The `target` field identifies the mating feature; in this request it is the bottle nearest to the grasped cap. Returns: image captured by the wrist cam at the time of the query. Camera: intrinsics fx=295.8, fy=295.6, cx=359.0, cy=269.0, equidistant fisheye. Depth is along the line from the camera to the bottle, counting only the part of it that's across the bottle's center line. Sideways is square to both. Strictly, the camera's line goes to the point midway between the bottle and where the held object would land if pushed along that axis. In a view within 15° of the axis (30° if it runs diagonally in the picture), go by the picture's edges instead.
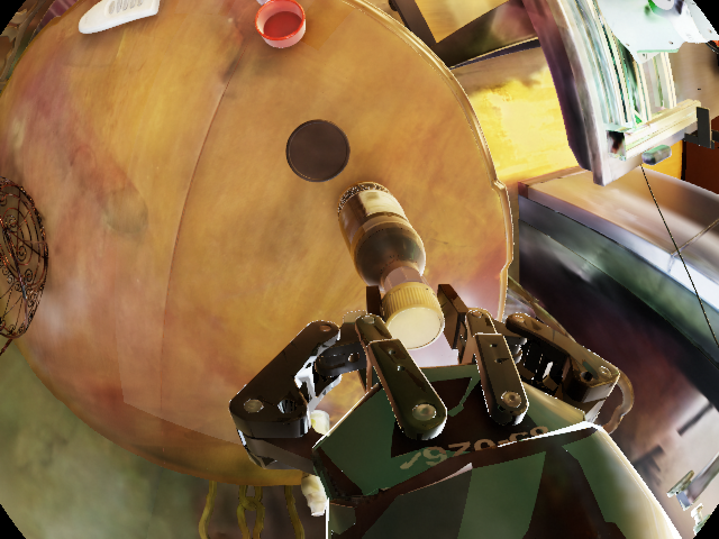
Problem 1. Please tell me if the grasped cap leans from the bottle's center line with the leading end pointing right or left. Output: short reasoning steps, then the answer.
Leading end at [408, 306]
20 mm back along its center line: [414, 330]
If it were straight, that would be at [418, 328]
The difference has a component of 4.6 px left
At about 1.97 px/mm, that's 4.6 / 1.97 = 2.3 mm
Its back end leans asin(2.3 / 20) = 7° that way, so its leading end points right
So: right
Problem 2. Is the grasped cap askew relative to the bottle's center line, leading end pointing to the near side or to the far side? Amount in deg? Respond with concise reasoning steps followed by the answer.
Leading end at [408, 306]
20 mm back along its center line: [414, 330]
If it were straight, that would be at [418, 328]
The difference has a component of 0.2 px to the far side
At about 1.43 px/mm, that's 0.2 / 1.43 = 0.1 mm
Its back end leans asin(0.1 / 20) = 0° that way
So: 0°
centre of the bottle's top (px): [411, 298]
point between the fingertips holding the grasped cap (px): [406, 300]
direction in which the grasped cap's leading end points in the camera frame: [-0.02, -0.51, 0.86]
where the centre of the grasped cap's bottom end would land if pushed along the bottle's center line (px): [404, 298]
